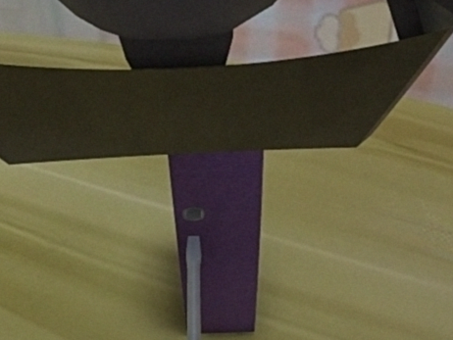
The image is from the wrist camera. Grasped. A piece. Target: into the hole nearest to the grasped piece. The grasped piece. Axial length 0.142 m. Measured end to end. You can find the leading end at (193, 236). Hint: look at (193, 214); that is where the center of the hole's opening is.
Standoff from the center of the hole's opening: 6.3 mm
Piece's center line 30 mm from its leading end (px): (193, 313)

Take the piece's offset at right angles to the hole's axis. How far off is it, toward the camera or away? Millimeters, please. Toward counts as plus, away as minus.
-3.6 mm

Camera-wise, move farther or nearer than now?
Nearer
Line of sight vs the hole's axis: 42 degrees
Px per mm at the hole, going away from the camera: 2.4

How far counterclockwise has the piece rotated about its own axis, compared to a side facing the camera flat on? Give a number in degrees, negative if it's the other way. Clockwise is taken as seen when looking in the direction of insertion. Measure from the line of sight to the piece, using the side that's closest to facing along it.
2
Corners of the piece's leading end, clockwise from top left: (187, 235), (199, 235), (199, 237), (187, 238)

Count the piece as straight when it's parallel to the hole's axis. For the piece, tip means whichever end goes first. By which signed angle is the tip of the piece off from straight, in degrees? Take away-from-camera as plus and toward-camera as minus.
+2°

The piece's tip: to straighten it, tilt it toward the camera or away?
Toward, by 2°.
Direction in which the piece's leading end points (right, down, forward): [0.01, -0.64, 0.77]
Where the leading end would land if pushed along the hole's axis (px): (193, 222)

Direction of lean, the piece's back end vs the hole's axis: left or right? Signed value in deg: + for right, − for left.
1
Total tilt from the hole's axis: 2 degrees
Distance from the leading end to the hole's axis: 3.6 mm
